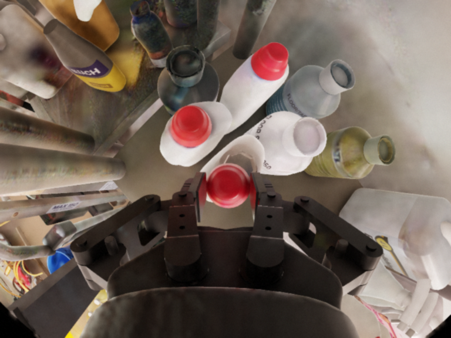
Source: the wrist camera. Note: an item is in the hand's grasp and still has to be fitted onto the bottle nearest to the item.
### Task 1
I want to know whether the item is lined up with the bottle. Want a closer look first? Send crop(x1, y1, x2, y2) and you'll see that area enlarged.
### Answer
crop(170, 120, 280, 230)
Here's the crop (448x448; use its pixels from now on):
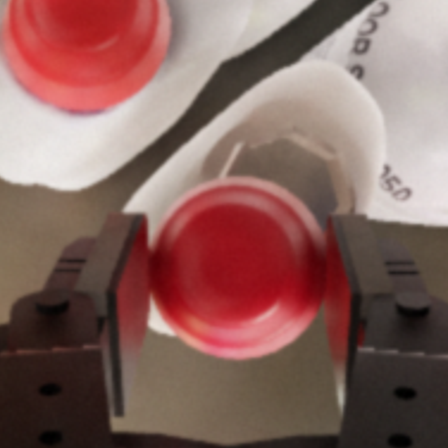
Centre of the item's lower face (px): x=237, y=267
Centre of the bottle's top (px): x=289, y=198
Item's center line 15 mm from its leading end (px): x=235, y=266
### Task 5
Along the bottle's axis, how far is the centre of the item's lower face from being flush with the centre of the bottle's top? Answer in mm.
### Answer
Hard to tell from nearly end-on: probably 0 to 11 mm. A look from the side would help.
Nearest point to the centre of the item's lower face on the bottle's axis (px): x=292, y=198
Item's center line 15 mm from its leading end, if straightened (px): x=248, y=274
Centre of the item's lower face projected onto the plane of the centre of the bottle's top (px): x=235, y=265
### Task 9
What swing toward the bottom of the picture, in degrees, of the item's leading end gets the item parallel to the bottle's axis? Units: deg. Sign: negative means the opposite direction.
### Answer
-5
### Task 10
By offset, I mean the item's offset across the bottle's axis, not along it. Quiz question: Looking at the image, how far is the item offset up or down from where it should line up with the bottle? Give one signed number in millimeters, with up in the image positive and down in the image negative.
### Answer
-13.2 mm
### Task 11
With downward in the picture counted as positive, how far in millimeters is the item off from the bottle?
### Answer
+13.2 mm
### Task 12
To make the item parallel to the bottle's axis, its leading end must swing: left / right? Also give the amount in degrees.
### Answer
Left, 9°
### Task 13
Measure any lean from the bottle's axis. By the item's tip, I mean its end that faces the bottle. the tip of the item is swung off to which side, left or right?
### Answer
right
